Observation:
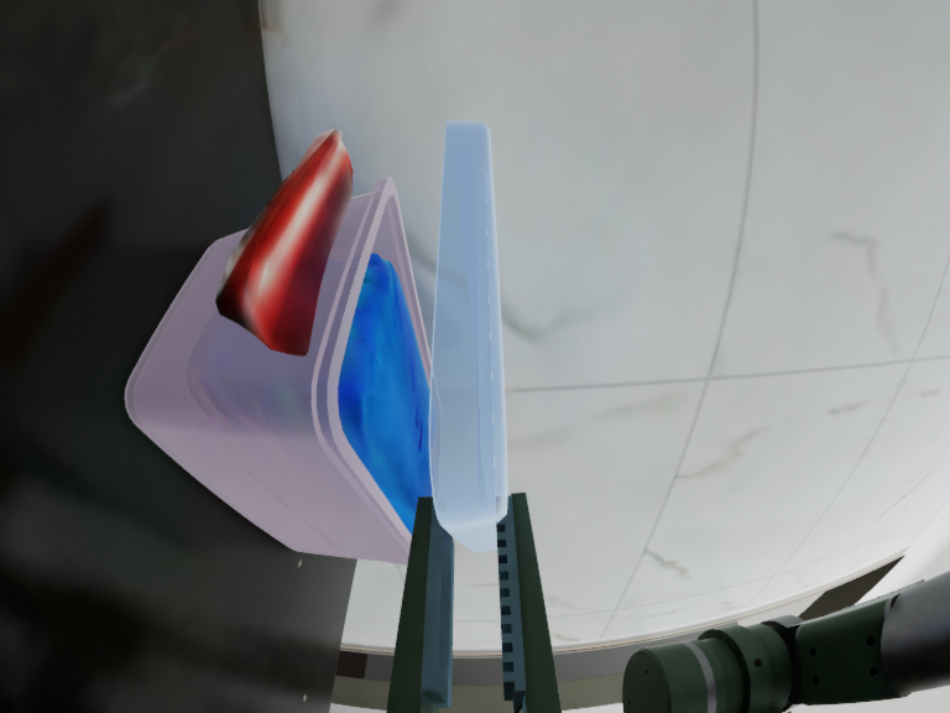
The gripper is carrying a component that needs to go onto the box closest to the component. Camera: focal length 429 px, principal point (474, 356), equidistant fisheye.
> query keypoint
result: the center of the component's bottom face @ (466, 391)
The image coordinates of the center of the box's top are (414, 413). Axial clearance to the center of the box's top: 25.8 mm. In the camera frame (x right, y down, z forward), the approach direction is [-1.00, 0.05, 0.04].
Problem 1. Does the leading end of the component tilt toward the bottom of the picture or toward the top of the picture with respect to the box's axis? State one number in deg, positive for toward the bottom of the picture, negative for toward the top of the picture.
-1

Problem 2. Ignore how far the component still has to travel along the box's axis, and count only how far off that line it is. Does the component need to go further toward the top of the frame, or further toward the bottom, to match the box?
Further toward the bottom

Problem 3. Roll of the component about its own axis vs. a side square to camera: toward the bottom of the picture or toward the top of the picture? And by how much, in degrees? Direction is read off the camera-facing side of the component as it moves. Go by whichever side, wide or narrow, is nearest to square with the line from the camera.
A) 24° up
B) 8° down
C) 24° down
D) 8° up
A

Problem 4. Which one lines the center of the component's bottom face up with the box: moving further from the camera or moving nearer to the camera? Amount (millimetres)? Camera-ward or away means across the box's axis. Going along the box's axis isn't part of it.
Can't tell exactly from this view: somewhere between 7.0 mm further and 20.0 mm further. I'd look again from closer, or from another side.

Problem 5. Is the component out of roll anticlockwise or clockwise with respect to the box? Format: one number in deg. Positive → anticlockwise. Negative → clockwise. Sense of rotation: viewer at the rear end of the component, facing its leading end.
12

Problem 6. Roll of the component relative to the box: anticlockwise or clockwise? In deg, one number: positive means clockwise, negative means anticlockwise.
-12

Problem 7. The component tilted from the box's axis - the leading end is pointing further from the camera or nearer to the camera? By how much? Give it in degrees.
0°

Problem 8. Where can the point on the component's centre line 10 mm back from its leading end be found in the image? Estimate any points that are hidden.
(489, 390)

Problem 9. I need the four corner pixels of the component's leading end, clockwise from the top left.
(447, 98), (476, 359), (478, 555), (426, 519)

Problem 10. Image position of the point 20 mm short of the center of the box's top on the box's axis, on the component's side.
(456, 412)

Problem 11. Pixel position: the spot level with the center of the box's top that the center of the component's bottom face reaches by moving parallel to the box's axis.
(408, 393)

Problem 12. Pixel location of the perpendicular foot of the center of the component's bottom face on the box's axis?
(469, 411)
